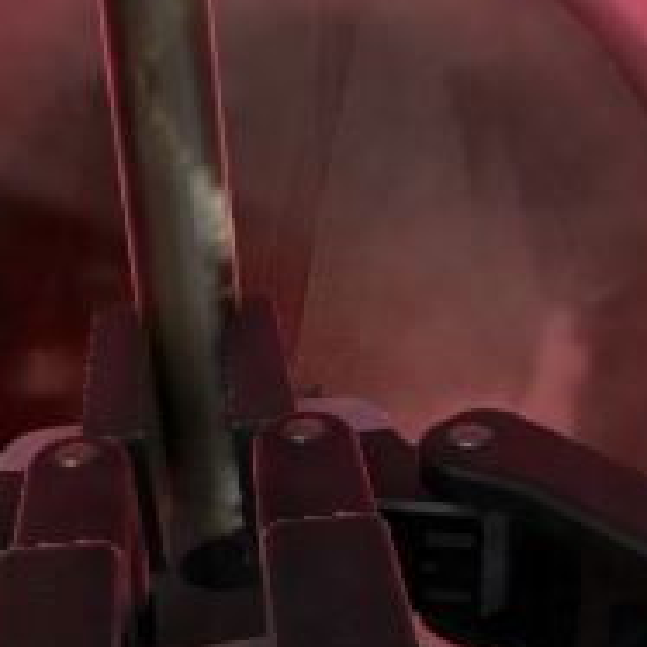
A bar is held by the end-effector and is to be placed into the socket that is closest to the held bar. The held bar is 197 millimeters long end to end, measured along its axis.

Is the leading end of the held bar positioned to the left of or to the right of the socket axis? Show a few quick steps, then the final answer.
Leading end at (215, 526), socket at (229, 563)
Gap along the axis ≈ 6.2 mm
Pushed straight in, it lands at (218, 560)
Its miss has a component of 11.1 px left
Scale that way ≈ 6.19 px/mm
Offset = 11.1 / 6.19 = 1.8 mm
Answer: Left
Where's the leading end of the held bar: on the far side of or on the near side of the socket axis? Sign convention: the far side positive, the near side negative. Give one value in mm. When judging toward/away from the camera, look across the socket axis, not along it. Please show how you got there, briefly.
Leading end at (215, 526), socket at (229, 563)
Gap along the axis ≈ 6.2 mm
Pushed straight in, it lands at (218, 560)
Its miss has a component of 4.8 px to the far side
Scale that way ≈ 3.06 px/mm
Offset = 4.8 / 3.06 = 1.6 mm
Answer: 1.6
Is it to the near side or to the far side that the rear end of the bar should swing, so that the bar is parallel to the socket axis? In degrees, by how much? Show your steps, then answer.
If it were straight, the bar would be seen about 62° from end-on
It's seen about 58° from end-on
Its rear end leans 62 - 58 = 4° to the near side, so its leading end points to the far side
Answer: 4° to the far side
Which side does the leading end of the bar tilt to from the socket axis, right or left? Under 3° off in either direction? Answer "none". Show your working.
Leading end at (215, 526)
50 mm back along its center line: (179, 224)
If it were straight, that would be at (188, 218)
The difference has a component of 9.3 px left
At about 6.99 px/mm, that's 9.3 / 6.99 = 1.3 mm
Its rear end leans asin(1.3 / 50) = 1° that way, so its leading end points right
Answer: none
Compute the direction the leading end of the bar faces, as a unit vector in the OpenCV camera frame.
[0.09, 0.93, 0.37]
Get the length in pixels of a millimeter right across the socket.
6.2
